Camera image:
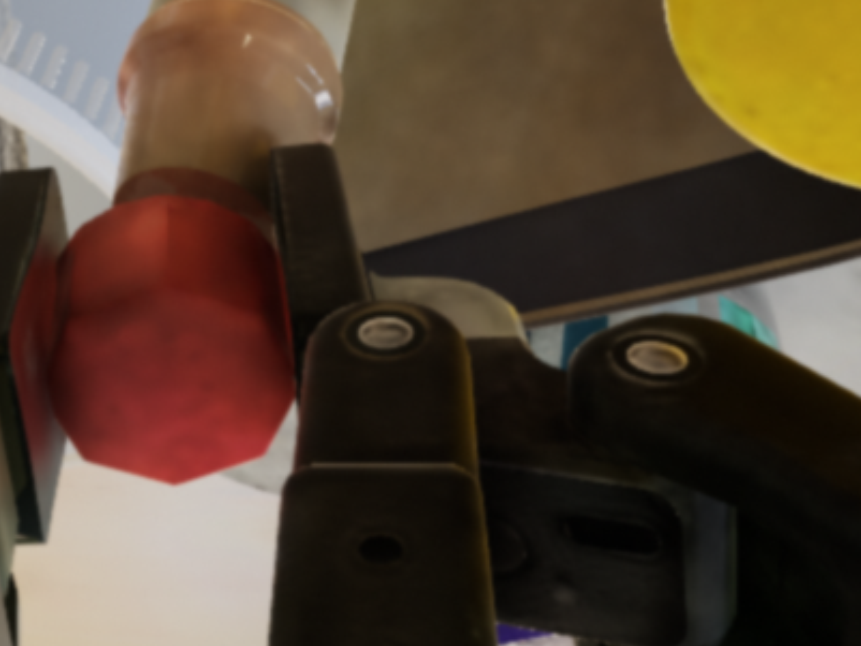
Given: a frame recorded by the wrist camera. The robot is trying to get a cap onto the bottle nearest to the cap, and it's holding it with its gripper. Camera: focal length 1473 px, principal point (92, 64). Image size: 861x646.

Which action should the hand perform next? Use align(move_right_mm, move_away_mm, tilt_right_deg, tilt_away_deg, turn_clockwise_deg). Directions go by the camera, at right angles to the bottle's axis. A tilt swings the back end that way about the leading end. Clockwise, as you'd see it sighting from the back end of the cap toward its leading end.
align(0.5, 0.2, -10, 16, 0)
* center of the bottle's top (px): (193, 225)
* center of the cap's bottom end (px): (168, 293)
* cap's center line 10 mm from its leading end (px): (168, 358)
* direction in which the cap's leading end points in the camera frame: [0.04, -0.50, 0.86]
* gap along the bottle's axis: 9.6 mm
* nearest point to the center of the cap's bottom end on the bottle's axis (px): (173, 296)
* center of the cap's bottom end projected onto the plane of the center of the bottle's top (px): (188, 222)
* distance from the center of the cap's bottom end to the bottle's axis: 0.6 mm
